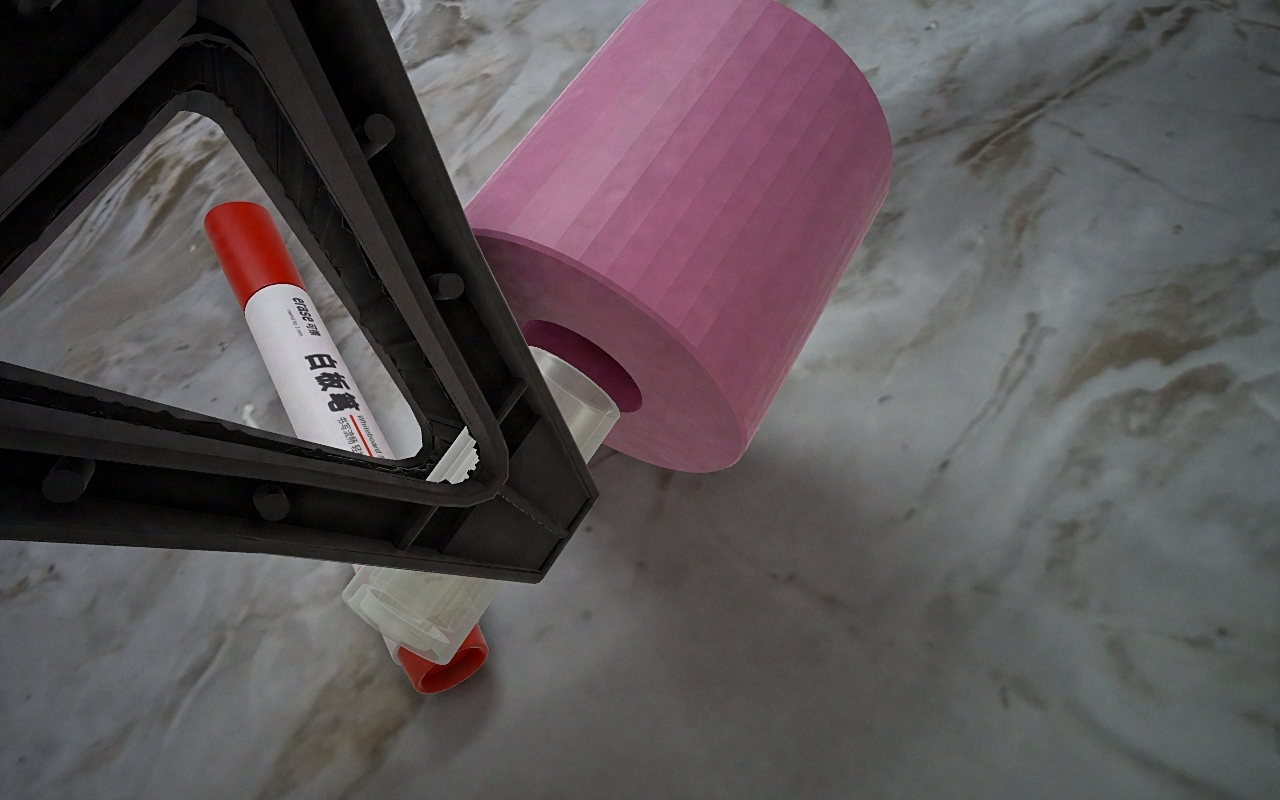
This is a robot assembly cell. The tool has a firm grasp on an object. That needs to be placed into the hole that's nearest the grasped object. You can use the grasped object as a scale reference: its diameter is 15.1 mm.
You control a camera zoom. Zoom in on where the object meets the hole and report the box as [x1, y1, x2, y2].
[350, 110, 890, 650]
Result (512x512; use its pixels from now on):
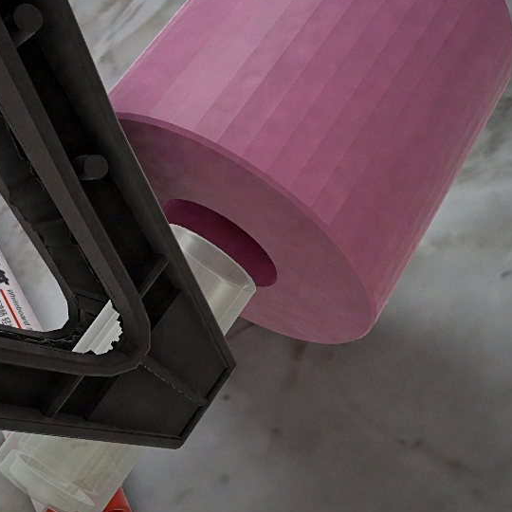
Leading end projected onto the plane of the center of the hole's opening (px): [219, 245]
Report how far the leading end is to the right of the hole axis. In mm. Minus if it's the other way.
0
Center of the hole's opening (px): [218, 245]
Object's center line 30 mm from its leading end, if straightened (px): [77, 451]
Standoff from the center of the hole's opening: 2 mm
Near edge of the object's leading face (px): [218, 247]
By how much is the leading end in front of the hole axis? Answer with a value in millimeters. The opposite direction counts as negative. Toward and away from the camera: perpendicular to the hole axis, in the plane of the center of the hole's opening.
0
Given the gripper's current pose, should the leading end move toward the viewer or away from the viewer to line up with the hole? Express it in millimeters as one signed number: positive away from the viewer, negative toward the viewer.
0
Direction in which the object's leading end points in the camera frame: [0.55, -0.80, 0.25]
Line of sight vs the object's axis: 77.2 degrees
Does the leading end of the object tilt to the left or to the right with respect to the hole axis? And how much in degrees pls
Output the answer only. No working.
Right, 1.3 degrees
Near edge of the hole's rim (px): [233, 222]
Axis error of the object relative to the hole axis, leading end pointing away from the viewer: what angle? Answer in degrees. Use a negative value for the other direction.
-7.3
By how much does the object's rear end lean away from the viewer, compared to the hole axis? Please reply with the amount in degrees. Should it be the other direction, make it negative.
+7.3
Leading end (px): [210, 258]
